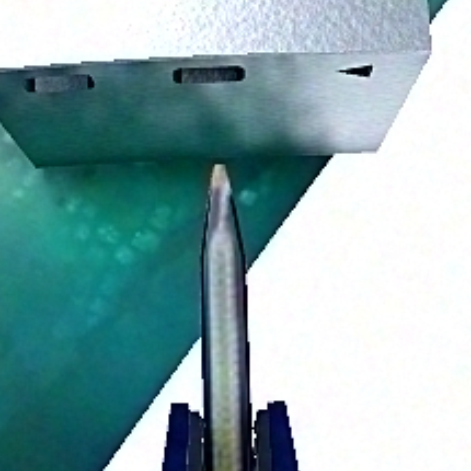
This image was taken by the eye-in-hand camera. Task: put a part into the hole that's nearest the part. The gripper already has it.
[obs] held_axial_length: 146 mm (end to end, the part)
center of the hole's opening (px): (208, 75)
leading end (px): (219, 165)
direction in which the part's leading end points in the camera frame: [-0.03, -1.00, 0.02]
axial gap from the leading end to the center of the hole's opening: 21 mm
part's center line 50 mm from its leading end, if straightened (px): (228, 401)
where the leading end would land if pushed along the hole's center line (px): (215, 73)
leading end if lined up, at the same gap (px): (212, 166)
